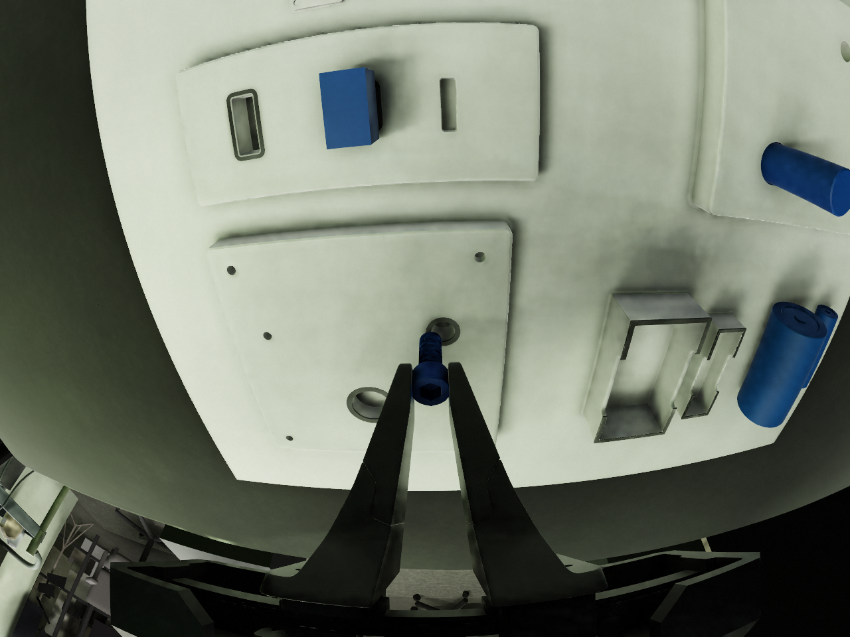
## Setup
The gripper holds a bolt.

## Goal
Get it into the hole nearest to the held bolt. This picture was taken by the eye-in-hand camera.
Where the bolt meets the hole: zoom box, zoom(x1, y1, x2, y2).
zoom(370, 290, 490, 410)
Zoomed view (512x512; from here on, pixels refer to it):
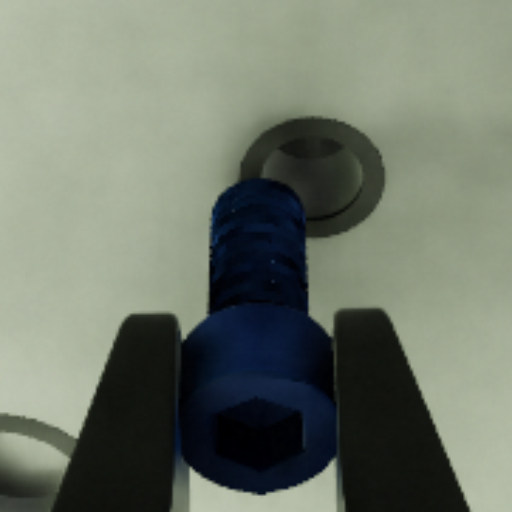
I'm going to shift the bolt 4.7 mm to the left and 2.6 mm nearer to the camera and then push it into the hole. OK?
No. That move goes the wrong way. Shift the bolt 4.7 mm to the right and 2.6 mm nearer to the camera. Then push it straight in.
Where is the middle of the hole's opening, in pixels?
(312, 179)
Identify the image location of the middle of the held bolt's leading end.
(257, 212)
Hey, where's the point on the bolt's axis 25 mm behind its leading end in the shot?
(258, 404)
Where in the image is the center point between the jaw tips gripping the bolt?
(243, 333)
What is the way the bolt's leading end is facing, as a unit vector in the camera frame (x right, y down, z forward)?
[0.01, -0.53, 0.85]
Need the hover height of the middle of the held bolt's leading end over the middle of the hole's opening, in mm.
1.3 mm
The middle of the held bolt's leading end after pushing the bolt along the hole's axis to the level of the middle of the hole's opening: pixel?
(258, 204)
